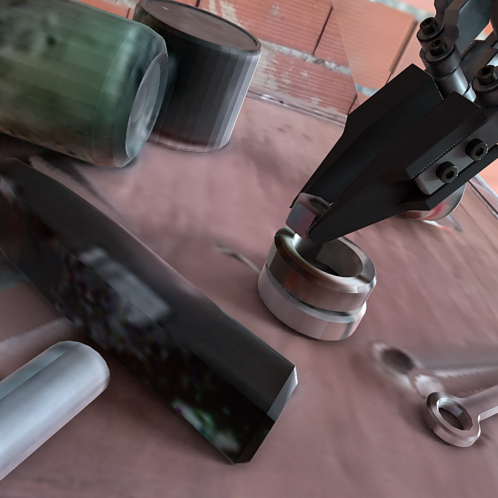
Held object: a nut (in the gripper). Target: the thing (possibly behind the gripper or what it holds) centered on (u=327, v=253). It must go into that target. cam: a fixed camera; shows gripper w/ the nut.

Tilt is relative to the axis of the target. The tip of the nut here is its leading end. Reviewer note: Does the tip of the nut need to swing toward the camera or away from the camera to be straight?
The tip needs to swing 4° away from the camera.
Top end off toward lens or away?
away
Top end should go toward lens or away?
toward
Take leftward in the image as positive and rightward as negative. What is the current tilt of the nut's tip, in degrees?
4°
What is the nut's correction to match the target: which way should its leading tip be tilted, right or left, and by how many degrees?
Right, 4 degrees
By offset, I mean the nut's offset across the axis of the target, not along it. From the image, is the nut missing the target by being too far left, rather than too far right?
Yes
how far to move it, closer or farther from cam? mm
farther, 5 mm
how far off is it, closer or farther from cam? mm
closer, 5 mm
